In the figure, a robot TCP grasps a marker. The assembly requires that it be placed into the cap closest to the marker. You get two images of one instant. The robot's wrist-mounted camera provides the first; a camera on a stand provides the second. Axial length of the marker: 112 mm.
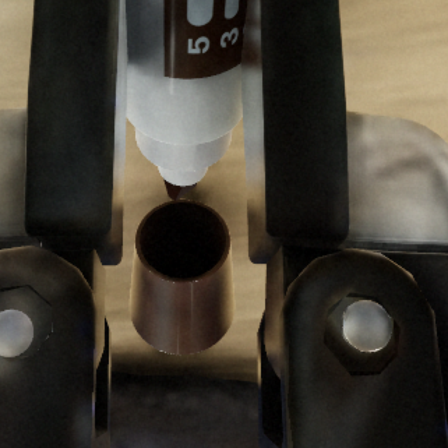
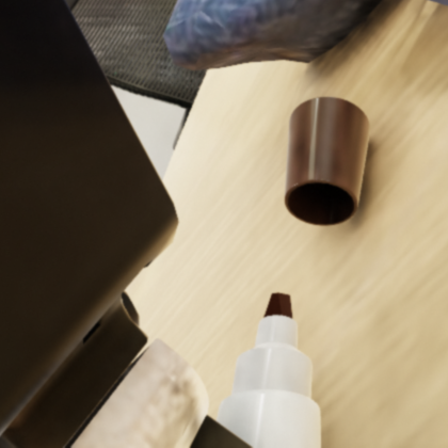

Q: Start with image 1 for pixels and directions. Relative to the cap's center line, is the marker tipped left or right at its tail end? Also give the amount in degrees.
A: Right, 0.5 degrees
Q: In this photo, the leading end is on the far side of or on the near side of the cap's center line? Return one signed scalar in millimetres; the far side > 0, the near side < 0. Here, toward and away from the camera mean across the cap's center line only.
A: -5.7
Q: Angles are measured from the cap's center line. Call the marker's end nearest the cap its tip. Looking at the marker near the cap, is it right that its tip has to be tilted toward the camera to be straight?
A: No
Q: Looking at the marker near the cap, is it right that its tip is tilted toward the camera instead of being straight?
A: Yes
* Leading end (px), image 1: (184, 193)
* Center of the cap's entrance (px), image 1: (182, 239)
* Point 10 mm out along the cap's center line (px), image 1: (183, 205)
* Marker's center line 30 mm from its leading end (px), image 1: (188, 40)
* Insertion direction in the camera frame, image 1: [-0.03, 0.64, 0.77]
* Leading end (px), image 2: (282, 290)
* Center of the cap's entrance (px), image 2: (321, 204)
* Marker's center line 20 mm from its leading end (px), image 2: (272, 404)
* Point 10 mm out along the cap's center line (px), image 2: (316, 244)
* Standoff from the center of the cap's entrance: 22.5 mm
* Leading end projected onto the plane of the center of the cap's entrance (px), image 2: (297, 193)
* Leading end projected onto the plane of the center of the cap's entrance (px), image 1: (183, 271)
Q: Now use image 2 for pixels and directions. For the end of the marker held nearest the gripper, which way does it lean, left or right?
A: right
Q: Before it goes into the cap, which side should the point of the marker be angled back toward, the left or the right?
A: It should be angled back toward the right.
